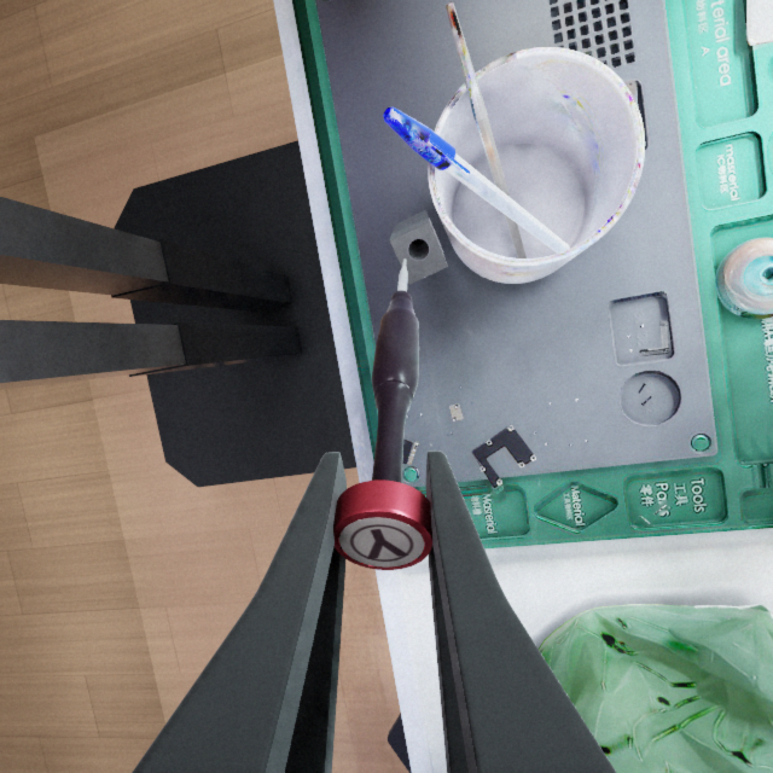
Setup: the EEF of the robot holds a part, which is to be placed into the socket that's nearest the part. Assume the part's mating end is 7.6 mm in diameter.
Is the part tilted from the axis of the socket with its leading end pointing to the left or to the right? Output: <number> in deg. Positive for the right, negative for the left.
1
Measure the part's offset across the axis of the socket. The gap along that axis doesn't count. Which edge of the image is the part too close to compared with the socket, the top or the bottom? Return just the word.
bottom
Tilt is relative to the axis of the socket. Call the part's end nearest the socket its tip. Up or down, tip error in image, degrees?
Up 13°
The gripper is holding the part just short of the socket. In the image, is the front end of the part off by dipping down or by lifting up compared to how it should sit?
up
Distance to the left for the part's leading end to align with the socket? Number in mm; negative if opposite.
-5.6
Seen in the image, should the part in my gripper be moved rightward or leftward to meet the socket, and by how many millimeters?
Rightward, 5.6 mm
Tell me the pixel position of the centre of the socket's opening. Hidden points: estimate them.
(418, 249)
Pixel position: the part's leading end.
(404, 259)
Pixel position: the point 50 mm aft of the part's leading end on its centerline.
(399, 321)
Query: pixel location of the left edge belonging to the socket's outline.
(408, 249)
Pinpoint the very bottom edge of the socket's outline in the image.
(418, 260)
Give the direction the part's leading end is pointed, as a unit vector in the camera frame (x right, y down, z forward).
[0.06, -0.61, 0.79]
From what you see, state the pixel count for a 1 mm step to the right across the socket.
2.4
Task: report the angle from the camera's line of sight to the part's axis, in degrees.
23°
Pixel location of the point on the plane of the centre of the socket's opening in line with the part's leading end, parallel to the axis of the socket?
(405, 255)
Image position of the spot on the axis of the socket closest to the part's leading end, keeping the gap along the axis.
(419, 252)
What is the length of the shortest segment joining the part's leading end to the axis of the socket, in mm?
6.2 mm
